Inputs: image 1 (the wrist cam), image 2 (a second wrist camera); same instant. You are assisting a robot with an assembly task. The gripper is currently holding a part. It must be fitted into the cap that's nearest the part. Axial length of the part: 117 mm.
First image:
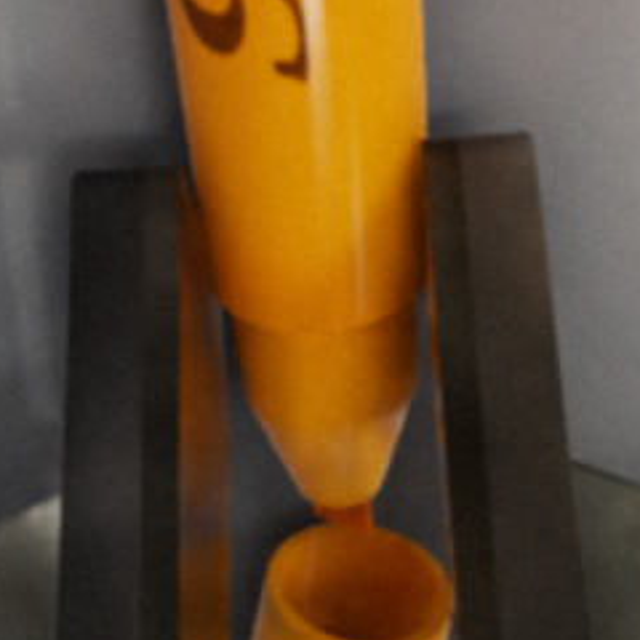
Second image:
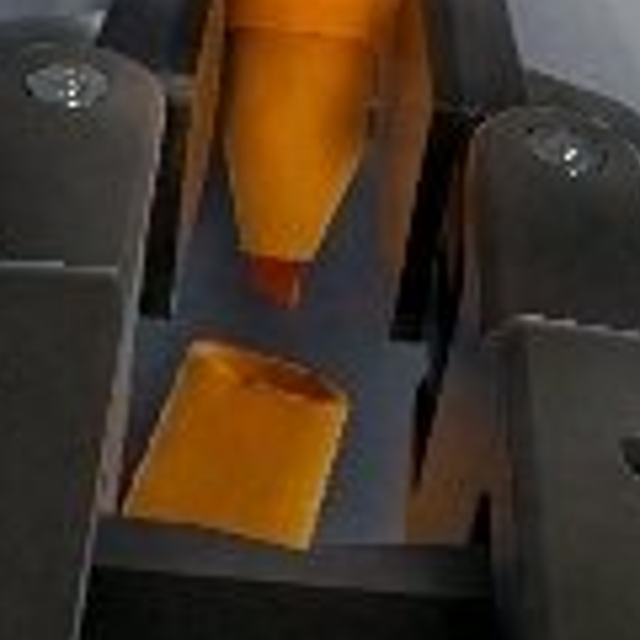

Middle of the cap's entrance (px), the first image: (359, 584)
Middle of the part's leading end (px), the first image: (351, 527)
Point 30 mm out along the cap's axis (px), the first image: (415, 292)
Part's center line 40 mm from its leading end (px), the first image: (312, 105)
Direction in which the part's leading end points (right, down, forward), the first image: [0.11, 0.84, 0.54]
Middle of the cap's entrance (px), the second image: (270, 372)
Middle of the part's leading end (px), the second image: (275, 307)
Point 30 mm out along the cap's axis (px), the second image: (374, 74)
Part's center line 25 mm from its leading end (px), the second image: (312, 48)
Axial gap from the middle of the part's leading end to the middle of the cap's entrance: 0.0058 m
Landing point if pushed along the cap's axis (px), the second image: (255, 366)
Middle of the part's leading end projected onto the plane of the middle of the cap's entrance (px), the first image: (341, 578)
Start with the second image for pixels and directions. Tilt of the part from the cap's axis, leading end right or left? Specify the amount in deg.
Right, 12°
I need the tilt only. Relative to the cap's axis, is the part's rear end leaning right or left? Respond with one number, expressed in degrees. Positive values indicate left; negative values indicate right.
12
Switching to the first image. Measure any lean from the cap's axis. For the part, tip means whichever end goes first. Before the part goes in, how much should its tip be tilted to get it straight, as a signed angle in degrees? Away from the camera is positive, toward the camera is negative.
-3°
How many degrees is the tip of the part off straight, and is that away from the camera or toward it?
3°, away from the camera
